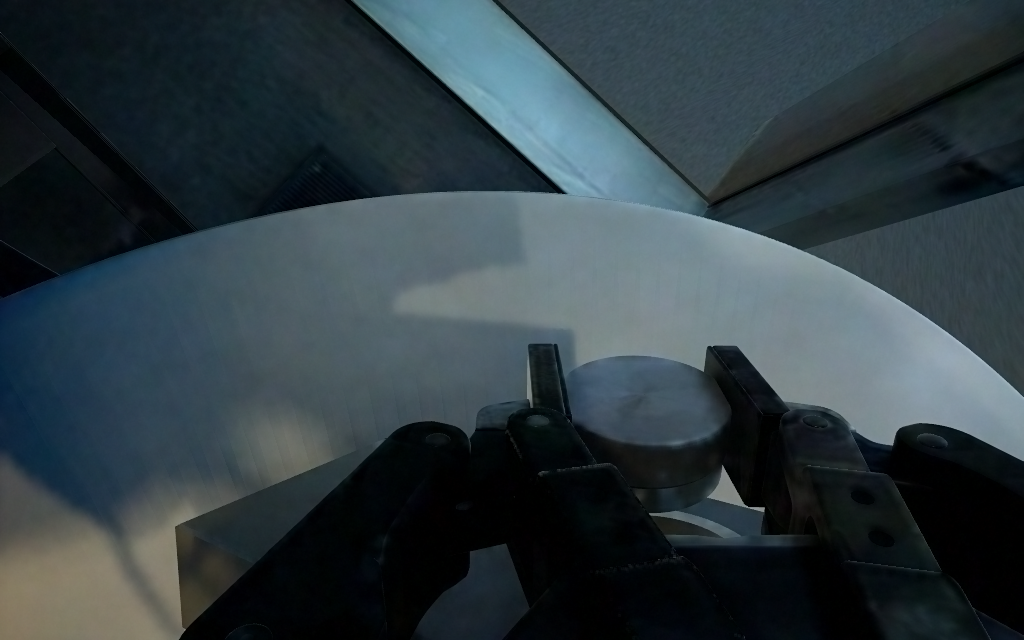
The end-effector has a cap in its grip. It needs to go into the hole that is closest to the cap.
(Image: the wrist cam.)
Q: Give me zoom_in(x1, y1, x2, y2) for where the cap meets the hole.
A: zoom_in(430, 210, 860, 640)
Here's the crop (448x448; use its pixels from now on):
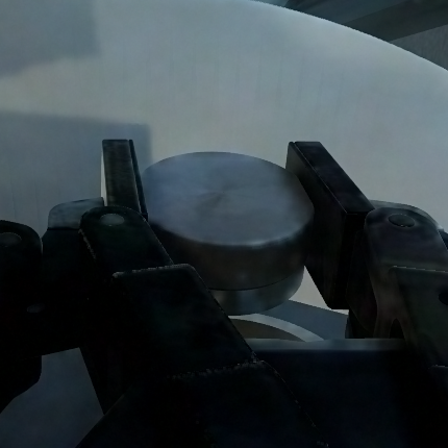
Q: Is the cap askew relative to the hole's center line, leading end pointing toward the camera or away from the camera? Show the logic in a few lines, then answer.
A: Leading end at [217, 259]
10 mm back along its center line: [219, 222]
If it were straight, that would be at [219, 217]
The difference has a component of 3.5 px toward the camera
At about 1.44 px/mm, that's 3.5 / 1.44 = 2.4 mm
Its back end leans asin(2.4 / 10) = 14° that way, so its leading end points away from the camera
Answer: away
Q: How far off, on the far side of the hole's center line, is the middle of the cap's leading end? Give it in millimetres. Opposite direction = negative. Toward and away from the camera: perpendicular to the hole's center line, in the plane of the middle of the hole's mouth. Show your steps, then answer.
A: Leading end at [217, 259], hole at [236, 359]
Gap along the axis ≈ 22.0 mm
Pushed straight in, it lands at [211, 349]
Its miss has a component of 7.0 px away from the camera
Scale that way ≈ 2.17 px/mm
Offset = 7.0 / 2.17 = 3.2 mm
Answer: +3.2
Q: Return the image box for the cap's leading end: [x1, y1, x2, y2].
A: [133, 214, 303, 315]
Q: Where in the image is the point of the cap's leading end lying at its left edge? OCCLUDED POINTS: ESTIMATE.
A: [134, 250]
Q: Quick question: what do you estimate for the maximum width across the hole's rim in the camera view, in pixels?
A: 186 px
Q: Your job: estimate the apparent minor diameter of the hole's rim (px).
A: 91 px
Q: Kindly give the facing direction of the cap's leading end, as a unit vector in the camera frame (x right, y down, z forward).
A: [0.02, 0.91, 0.42]
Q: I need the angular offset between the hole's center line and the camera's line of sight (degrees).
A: 61 deg
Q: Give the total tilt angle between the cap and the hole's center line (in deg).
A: 14 deg
